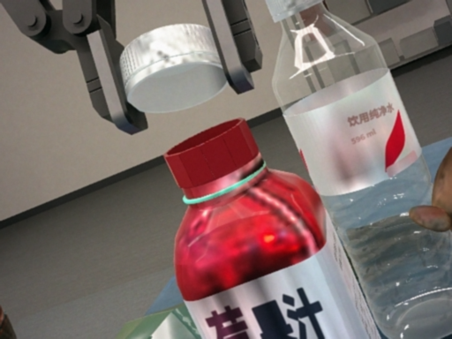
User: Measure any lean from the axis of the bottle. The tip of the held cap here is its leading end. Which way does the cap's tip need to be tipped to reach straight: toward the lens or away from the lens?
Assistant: Away from the lens, by 28°.
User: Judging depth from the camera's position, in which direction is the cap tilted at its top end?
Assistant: Away from the camera's position
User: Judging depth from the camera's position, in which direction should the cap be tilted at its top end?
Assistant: Toward the camera's position
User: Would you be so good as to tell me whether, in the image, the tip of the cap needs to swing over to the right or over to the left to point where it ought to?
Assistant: It needs to swing 9° over to the right.
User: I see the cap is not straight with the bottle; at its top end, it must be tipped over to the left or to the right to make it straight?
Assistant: It must be tipped to the left.
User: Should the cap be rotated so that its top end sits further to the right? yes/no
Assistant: no
